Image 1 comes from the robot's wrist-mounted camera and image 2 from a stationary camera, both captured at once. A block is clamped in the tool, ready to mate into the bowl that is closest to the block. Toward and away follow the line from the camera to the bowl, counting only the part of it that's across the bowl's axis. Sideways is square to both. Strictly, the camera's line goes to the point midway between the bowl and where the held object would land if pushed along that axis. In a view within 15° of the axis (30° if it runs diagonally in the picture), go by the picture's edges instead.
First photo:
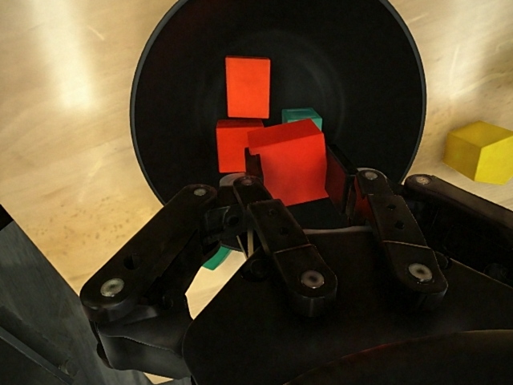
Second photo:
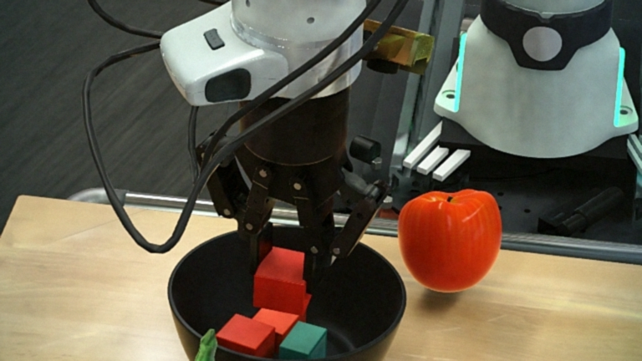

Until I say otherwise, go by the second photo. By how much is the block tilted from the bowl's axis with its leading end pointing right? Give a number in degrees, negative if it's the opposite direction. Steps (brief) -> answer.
Leading end at [284, 296]
20 mm back along its center line: [285, 273]
If it were straight, that would be at [285, 273]
The difference has a component of 0.0 px right
At about 1.42 px/mm, that's 0.0 / 1.42 = 0.0 mm
Its back end leans asin(0.0 / 20) = 0° that way
Final answer: 0

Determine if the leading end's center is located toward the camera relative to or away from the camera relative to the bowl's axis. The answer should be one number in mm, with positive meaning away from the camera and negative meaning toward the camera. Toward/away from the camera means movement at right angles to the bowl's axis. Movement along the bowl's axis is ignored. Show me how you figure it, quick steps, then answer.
The second photo: leading end at [284, 296], bowl at [287, 290]
The first photo: leading end at [284, 153], bowl at [280, 138]
Let g be the gap along the axis, d the offset away from the second photo's camera, and s the offset to the right in the second photo
s ≈ -1.7 mm
In the second photo it looks -3.9 mm out along the axis: 0.82 g + 0.57 d = -3.9
In the first photo it looks 8.8 mm out along the axis: 0.31 g - 0.95 d - 0.03 s = 8.8
Solving: g = 1.3 mm, d = -8.8 mm
Final answer: -8.8

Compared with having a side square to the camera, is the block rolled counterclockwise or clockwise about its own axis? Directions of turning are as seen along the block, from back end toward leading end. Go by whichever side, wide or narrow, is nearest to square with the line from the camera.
clockwise

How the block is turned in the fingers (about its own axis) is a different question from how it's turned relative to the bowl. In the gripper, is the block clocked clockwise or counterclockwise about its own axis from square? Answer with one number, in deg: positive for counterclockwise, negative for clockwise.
+12

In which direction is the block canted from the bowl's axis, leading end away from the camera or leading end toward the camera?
away

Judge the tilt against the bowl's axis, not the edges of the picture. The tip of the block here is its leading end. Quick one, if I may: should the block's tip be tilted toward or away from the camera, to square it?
Toward
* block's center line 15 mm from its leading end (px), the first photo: [288, 163]
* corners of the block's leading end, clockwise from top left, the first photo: [246, 131], [310, 115], [318, 174], [260, 187]
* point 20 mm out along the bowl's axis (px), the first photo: [285, 149]
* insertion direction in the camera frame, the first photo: [-0.05, -0.45, 0.89]
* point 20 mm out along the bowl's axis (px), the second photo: [288, 267]
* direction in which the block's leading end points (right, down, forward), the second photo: [-0.05, 0.81, 0.58]
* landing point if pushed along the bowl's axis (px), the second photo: [284, 297]
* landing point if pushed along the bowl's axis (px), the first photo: [283, 152]
